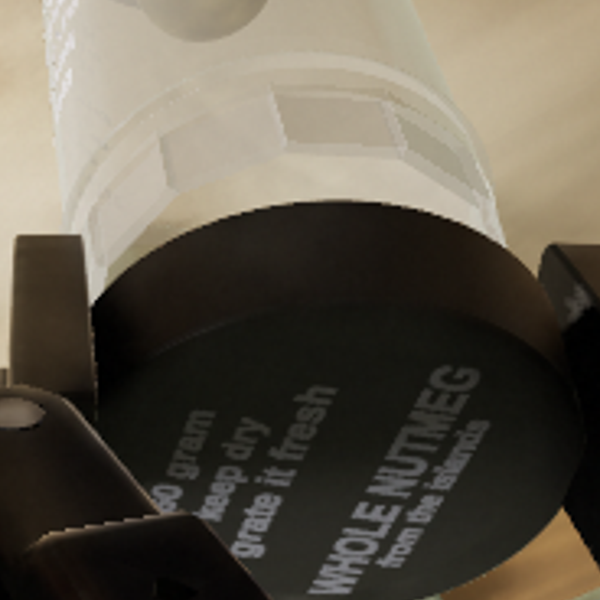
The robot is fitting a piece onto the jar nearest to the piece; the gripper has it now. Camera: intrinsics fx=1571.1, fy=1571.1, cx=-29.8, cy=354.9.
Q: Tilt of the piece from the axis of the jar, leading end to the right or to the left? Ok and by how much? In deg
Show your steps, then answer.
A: Leading end at (307, 379)
10 mm back along its center line: (317, 455)
If it were straight, that would be at (327, 449)
The difference has a component of 11.2 px to the left
At about 10.29 px/mm, that's 11.2 / 10.29 = 1.1 mm
Its rear end leans asin(1.1 / 10) = 6° that way, so its leading end points to the right
=> right, 6°
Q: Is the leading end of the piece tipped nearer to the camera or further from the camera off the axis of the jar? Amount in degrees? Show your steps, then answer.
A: If it were straight, the piece would be seen about 46° from end-on
It's seen about 49° from end-on
Its rear end leans 49 - 46 = 3° further from the camera, so its leading end points nearer to the camera
=> nearer, 3°
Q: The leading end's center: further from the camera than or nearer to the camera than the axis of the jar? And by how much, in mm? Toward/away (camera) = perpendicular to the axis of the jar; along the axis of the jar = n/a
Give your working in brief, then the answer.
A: Leading end at (307, 379), jar at (295, 318)
Gap along the axis ≈ 2.9 mm
Pushed straight on, it lands at (302, 360)
Its miss has a component of 42.5 px further from the camera
Scale that way ≈ 6.9 px/mm
Offset = 42.5 / 6.9 = 6.2 mm
=> further, 6.2 mm
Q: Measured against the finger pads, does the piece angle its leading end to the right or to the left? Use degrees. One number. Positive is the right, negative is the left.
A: +1
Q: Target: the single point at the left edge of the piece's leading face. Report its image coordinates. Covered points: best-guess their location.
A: (72, 423)
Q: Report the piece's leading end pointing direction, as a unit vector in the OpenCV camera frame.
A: [0.04, -0.74, 0.67]
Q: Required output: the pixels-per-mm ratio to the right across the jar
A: 10.0
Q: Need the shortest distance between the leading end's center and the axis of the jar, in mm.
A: 6.2 mm
